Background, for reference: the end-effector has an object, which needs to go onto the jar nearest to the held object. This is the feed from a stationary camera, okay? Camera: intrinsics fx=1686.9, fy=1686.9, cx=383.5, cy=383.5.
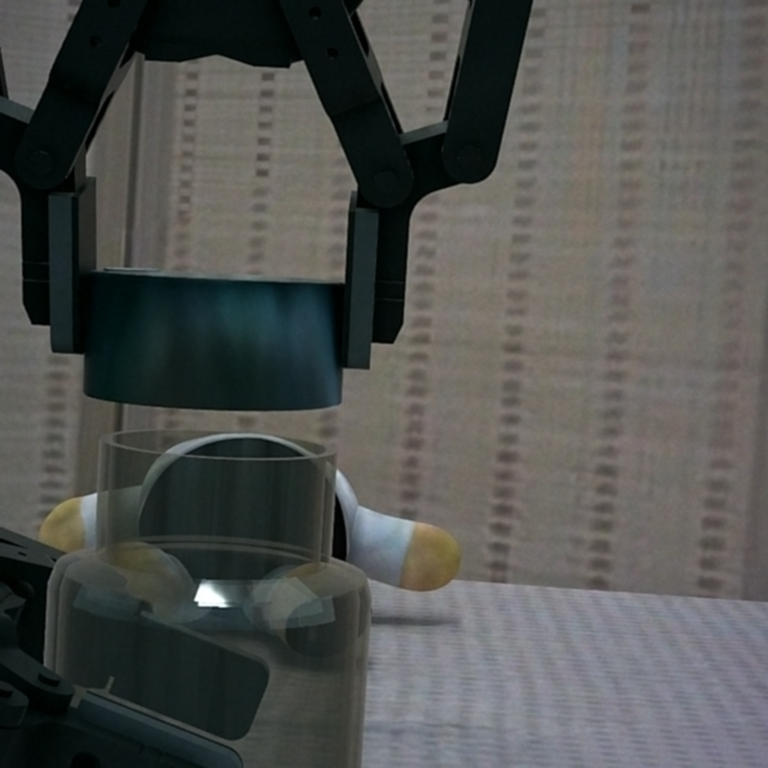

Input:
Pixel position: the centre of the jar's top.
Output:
[219, 443]
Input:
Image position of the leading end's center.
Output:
[213, 397]
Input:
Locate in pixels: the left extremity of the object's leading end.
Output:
[83, 392]
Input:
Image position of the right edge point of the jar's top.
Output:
[339, 449]
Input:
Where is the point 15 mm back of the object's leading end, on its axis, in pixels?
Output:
[215, 333]
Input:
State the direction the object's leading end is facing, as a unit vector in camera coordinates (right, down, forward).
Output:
[-0.05, 1.00, 0.08]
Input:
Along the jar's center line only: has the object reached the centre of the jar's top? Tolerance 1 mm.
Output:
No
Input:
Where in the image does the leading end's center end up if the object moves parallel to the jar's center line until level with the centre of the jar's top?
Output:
[210, 443]
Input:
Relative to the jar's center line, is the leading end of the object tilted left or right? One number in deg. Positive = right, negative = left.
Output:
+1
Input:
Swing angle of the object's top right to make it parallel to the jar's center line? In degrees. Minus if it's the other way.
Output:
+1
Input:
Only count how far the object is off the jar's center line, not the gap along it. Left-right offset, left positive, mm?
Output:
2 mm
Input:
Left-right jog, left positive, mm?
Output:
-2 mm
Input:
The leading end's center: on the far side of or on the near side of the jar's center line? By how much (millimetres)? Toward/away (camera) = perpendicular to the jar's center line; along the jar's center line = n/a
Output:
1 mm to the near side
